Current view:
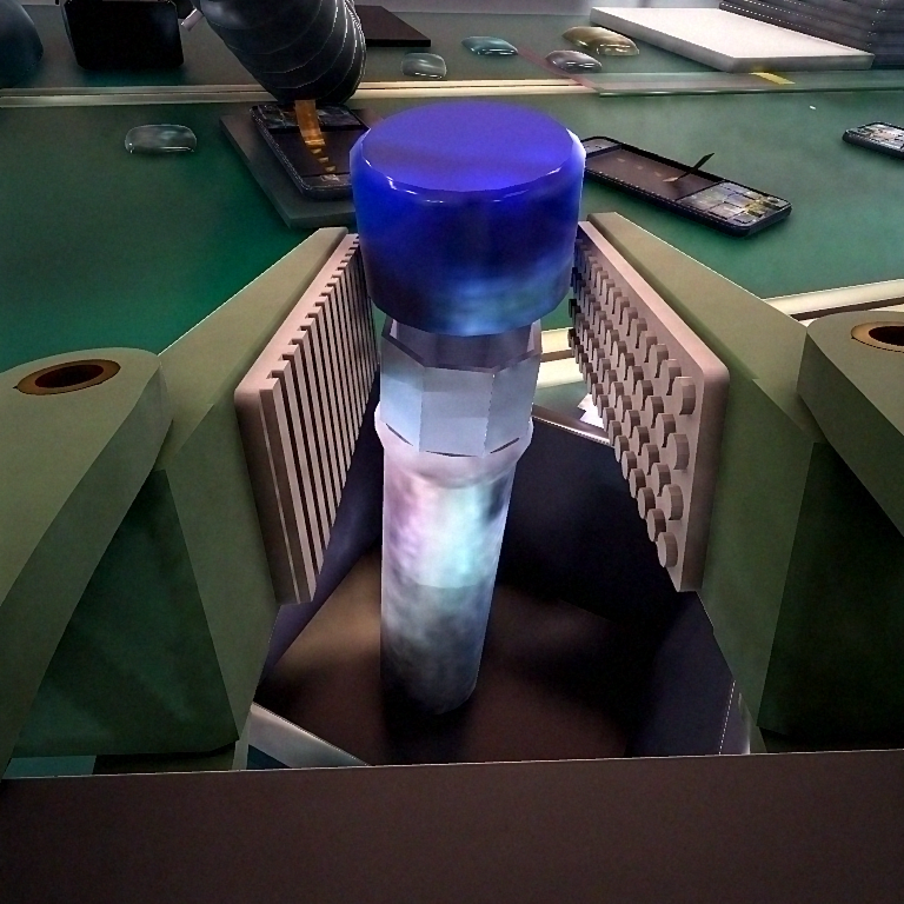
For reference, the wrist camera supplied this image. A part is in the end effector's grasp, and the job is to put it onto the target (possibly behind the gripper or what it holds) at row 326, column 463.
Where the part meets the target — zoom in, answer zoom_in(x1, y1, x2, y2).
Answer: zoom_in(250, 70, 620, 440)
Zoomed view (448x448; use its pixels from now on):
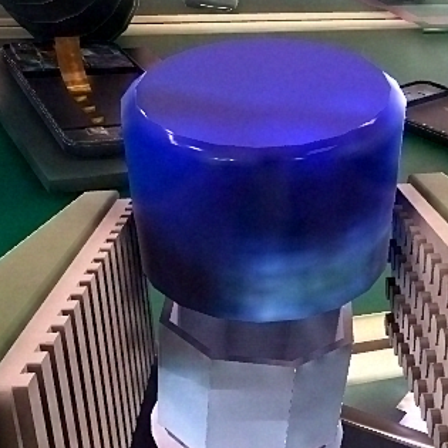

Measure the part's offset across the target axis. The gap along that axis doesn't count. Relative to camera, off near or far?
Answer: Far

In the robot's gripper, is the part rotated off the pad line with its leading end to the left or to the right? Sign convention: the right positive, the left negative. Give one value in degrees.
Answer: -2

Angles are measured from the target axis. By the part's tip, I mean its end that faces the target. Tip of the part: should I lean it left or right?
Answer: Left.

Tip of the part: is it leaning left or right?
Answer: Right.

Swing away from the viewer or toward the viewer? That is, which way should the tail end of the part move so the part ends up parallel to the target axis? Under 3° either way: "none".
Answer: Away

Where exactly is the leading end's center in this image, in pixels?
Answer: (263, 245)

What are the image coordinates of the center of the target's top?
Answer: (258, 310)

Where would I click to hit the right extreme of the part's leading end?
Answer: (389, 248)

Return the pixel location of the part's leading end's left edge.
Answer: (139, 242)

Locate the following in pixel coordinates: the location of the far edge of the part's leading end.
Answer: (268, 182)

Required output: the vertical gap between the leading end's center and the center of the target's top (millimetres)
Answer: 8.9 mm

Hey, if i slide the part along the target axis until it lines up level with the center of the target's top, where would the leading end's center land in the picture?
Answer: (257, 302)
